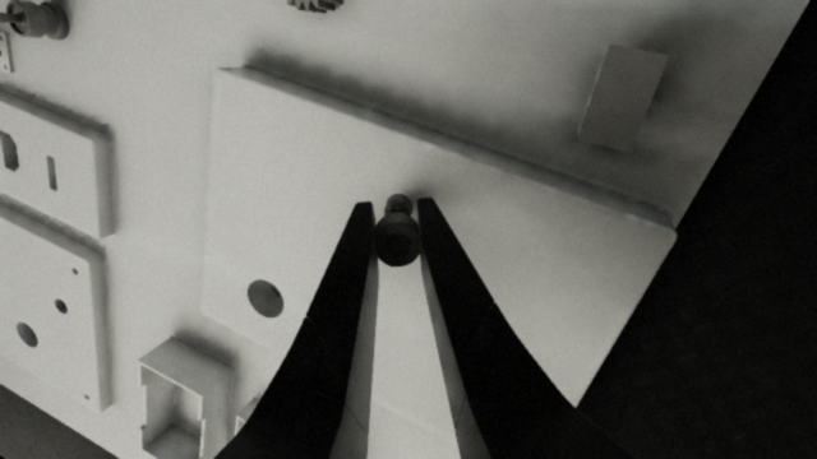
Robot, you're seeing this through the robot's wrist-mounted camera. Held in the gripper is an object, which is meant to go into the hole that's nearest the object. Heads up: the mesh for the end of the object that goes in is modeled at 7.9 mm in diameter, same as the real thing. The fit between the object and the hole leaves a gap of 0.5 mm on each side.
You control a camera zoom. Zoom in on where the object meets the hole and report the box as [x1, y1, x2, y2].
[320, 150, 460, 290]
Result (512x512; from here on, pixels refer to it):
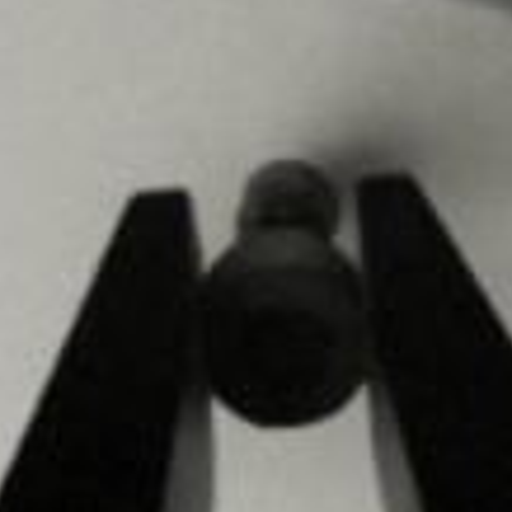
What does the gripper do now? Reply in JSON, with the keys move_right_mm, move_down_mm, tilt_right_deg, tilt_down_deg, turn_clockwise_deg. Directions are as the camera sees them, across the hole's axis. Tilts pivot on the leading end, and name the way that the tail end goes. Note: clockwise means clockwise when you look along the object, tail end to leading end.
{"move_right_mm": -0.4, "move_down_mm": -0.1, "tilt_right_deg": -22, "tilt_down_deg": 1, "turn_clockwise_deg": 0}
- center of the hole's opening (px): [291, 210]
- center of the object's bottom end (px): [281, 223]
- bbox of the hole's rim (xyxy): [243, 160, 340, 259]
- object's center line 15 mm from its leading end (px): [282, 283]
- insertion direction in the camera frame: [0.35, -0.34, 0.87]
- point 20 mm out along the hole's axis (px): [195, 287]
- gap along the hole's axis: 3.5 mm
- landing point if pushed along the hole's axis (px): [295, 211]
